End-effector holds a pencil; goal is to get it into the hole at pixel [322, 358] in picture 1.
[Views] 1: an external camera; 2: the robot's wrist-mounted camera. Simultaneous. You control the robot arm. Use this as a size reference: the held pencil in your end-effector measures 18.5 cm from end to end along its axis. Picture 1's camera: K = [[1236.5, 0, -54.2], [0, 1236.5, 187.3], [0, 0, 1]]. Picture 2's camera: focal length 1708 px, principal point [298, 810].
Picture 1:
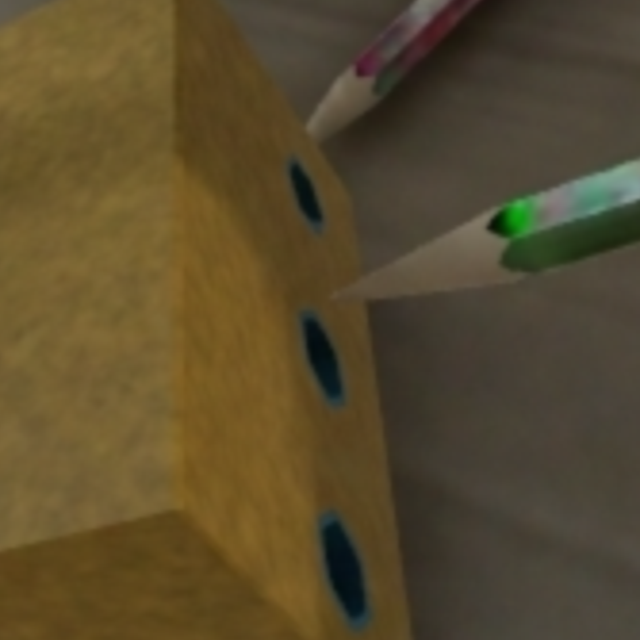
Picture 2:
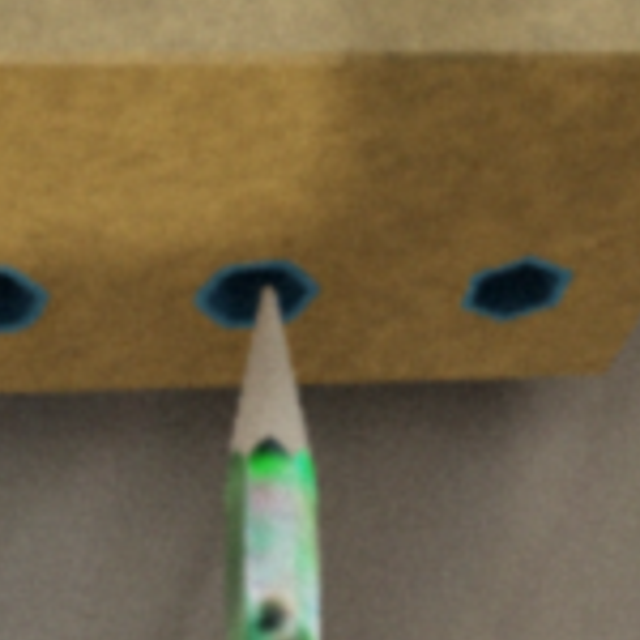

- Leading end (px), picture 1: [333, 299]
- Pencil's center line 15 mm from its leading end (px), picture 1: [473, 255]
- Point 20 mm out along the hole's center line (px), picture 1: [509, 304]
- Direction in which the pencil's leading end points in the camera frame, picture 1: [-0.70, 0.34, 0.63]
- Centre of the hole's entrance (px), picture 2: [257, 295]
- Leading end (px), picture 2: [268, 290]
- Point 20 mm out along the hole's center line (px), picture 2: [279, 489]
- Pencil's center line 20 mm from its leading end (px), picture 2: [270, 481]
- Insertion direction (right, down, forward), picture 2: [-0.11, -0.96, 0.26]
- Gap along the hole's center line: 5.3 mm
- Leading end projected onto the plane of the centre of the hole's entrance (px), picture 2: [261, 237]
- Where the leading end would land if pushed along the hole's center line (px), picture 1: [285, 314]
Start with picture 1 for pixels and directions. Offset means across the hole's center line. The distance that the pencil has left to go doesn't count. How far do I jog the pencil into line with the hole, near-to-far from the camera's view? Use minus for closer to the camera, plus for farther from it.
+7.5 mm
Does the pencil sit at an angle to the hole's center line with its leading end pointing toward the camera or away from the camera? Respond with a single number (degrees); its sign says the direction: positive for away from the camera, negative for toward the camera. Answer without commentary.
+10
